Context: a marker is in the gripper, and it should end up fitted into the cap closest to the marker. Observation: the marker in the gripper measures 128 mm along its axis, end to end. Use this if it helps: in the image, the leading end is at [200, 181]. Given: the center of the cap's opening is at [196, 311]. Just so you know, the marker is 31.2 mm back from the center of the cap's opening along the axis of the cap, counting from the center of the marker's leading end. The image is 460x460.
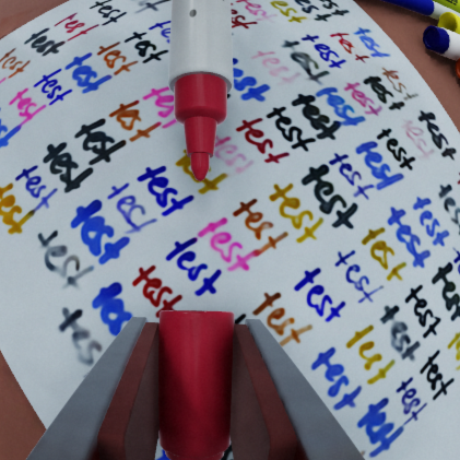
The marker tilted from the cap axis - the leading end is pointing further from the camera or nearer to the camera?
further

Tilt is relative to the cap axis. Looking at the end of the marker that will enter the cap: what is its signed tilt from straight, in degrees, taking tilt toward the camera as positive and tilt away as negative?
-8°

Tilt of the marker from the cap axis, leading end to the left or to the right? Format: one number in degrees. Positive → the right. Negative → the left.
1
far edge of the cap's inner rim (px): [196, 310]
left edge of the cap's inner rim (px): [164, 310]
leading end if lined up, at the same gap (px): [199, 175]
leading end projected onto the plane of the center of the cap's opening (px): [197, 310]
